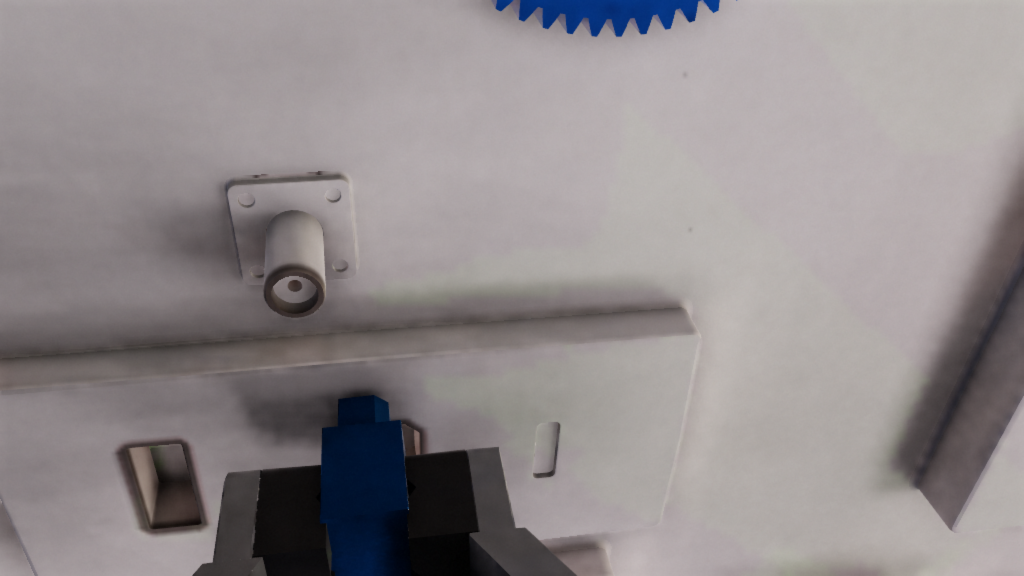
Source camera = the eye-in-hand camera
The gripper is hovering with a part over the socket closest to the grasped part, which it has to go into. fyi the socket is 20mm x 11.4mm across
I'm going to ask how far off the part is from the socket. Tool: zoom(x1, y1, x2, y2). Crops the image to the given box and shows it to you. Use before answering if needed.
zoom(150, 206, 520, 576)
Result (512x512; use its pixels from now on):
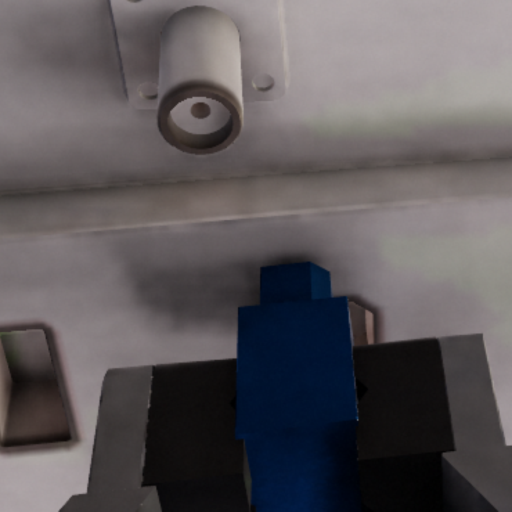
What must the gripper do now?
Roll the part 3.1 deg clockwise, as seen from its rear end. Shift the part 2.9 mm right and 10.5 mm farther from the camera. Then push it straight in.
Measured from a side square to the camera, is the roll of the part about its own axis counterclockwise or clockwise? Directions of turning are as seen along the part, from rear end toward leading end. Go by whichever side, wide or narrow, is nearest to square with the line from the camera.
counterclockwise
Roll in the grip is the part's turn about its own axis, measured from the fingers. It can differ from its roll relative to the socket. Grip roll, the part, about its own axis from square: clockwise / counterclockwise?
counterclockwise
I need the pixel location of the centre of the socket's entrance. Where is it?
[329, 360]
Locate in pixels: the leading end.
[302, 312]
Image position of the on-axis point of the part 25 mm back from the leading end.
[309, 486]
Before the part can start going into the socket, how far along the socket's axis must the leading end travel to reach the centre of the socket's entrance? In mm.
1.5 mm
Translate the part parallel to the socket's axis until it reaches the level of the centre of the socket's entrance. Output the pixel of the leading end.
[301, 303]
